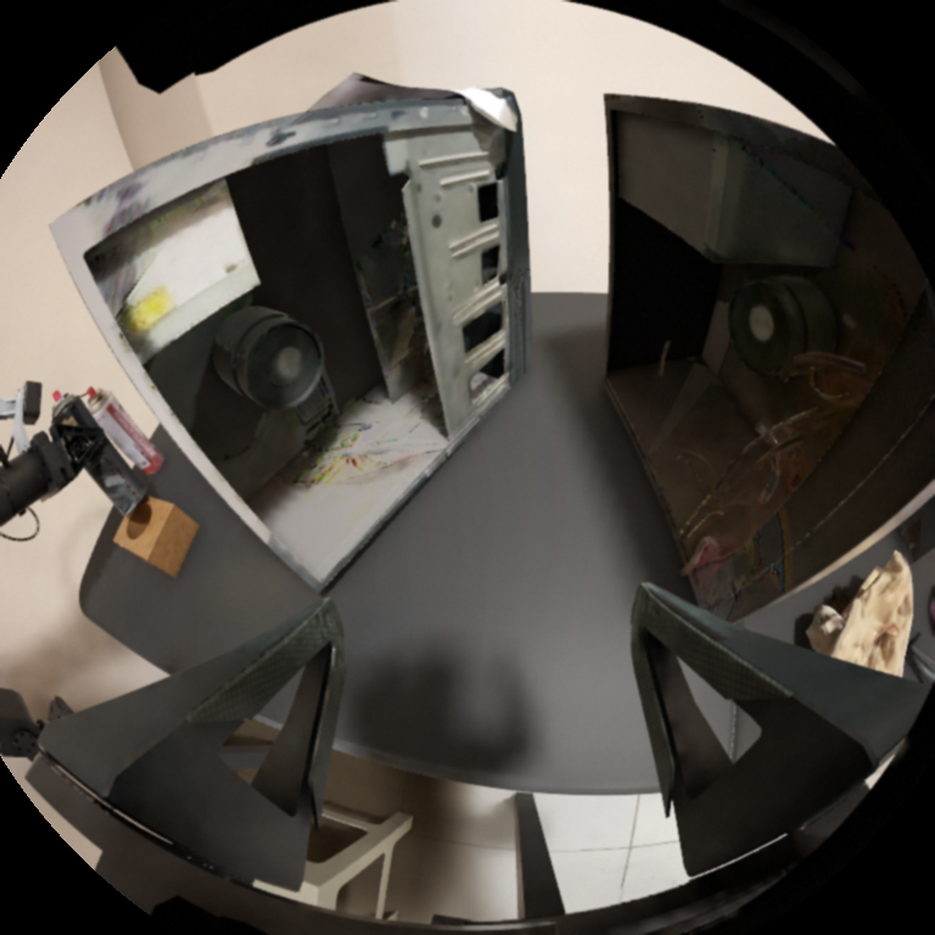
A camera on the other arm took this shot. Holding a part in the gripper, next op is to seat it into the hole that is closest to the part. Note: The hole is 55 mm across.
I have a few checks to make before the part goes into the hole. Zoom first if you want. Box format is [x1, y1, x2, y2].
[20, 420, 240, 640]
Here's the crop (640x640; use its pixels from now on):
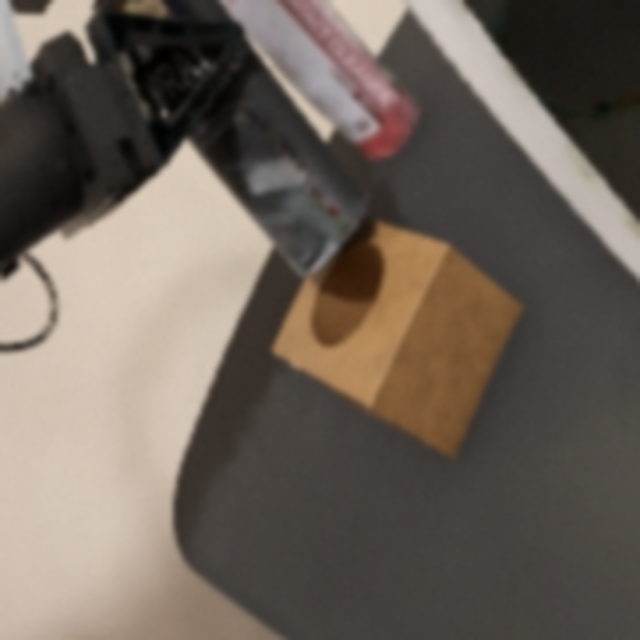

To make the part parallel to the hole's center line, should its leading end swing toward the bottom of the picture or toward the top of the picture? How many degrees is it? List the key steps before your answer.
Leading end at (336, 236)
50 mm back along its center line: (269, 158)
If it were straight, that would be at (266, 175)
The difference has a component of 16.2 px toward the top of the picture
At about 2.14 px/mm, that's 16.2 / 2.14 = 7.6 mm
Its upper end leans asin(7.6 / 50) = 9° that way, so its leading end points toward the bottom of the picture
=> 9° up

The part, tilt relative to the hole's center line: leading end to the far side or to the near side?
near side

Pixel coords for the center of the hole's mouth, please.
(346, 293)

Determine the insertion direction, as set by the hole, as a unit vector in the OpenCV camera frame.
[0.10, 0.58, 0.81]

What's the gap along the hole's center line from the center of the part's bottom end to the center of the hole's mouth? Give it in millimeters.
10.2 mm

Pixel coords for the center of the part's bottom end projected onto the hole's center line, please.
(332, 282)

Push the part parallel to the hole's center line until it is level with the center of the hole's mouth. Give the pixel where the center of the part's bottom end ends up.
(349, 247)
